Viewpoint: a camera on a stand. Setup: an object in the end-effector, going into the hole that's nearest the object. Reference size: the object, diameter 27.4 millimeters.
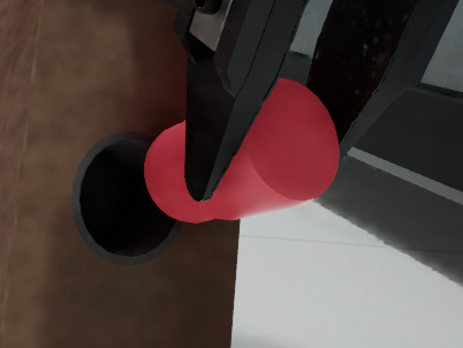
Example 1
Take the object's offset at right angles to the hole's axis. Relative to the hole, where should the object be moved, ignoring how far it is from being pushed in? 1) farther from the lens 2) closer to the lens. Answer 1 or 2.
2
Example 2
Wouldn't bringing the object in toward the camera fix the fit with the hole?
Yes
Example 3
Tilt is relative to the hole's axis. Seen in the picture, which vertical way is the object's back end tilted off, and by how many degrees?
Up, 10.4°
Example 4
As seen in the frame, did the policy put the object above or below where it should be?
Above
